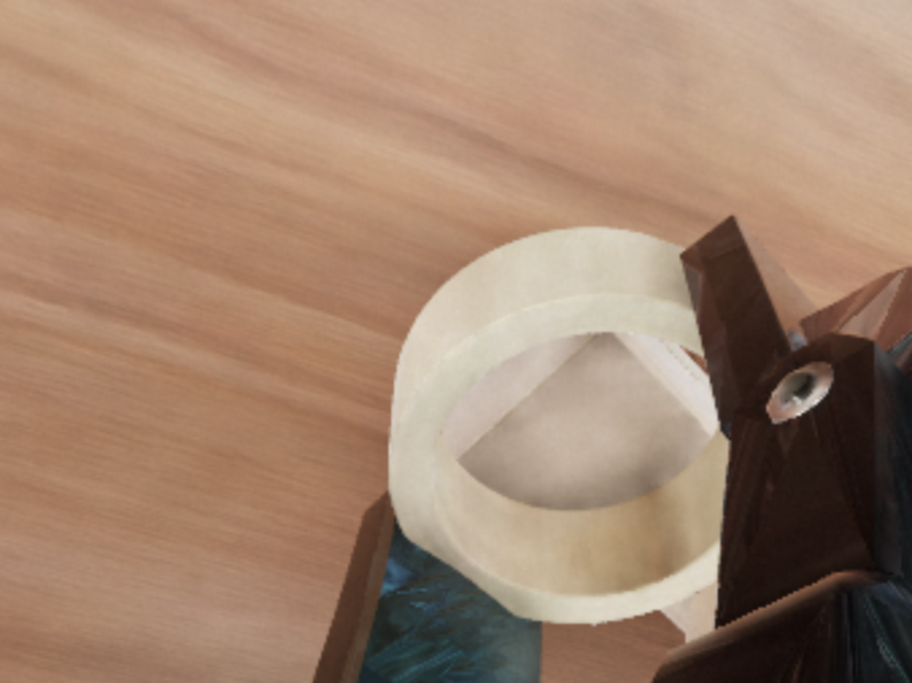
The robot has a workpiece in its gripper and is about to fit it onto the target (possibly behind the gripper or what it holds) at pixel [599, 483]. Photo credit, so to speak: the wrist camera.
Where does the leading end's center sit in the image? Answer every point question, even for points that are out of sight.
(583, 391)
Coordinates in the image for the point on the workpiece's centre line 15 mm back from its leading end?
(599, 474)
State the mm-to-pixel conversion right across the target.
8.3
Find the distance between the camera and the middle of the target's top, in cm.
13.6 cm
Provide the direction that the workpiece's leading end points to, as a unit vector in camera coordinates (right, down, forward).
[-0.17, -0.52, 0.84]
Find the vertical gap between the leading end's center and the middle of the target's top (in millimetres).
8 mm
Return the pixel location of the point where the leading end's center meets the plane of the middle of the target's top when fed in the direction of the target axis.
(580, 370)
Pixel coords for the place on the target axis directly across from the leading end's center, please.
(603, 509)
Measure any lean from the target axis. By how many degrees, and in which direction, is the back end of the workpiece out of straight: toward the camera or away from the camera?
14.1°, away from the camera
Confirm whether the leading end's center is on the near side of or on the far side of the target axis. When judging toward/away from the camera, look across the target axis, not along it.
Near side
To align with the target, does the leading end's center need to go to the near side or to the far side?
Far side
